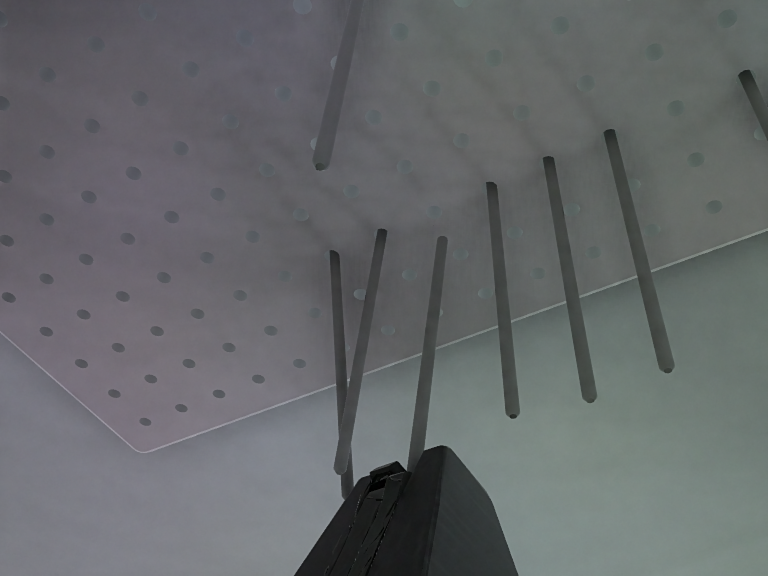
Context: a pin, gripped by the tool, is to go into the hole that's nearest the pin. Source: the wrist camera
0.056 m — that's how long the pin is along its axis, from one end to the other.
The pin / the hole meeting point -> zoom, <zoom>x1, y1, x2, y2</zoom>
<zoom>360, 170, 570, 380</zoom>
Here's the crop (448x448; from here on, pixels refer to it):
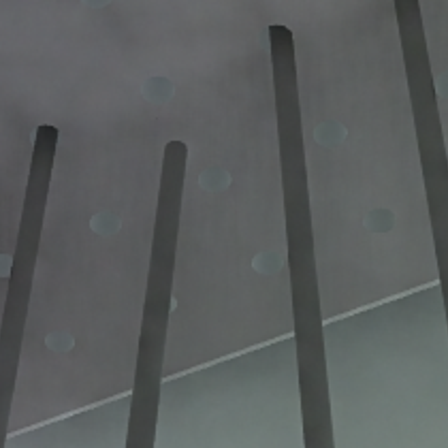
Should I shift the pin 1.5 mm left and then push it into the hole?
No. Tilt the pin's back end 3° right and 4° to the far side, pivoting on its leading end. Then make that move, and push it straight in.
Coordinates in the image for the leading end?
(176, 145)
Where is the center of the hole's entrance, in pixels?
(157, 90)
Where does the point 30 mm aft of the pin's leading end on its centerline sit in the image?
(142, 423)
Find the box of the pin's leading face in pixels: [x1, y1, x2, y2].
[165, 135, 188, 155]
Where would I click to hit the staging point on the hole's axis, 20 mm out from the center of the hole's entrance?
(150, 265)
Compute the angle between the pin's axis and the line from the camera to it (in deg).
34°
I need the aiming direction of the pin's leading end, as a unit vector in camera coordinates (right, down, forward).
[0.12, -0.60, 0.79]
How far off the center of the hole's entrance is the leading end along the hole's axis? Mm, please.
6.8 mm
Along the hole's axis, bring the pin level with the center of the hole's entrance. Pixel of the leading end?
(178, 90)
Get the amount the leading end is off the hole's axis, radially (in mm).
1.5 mm
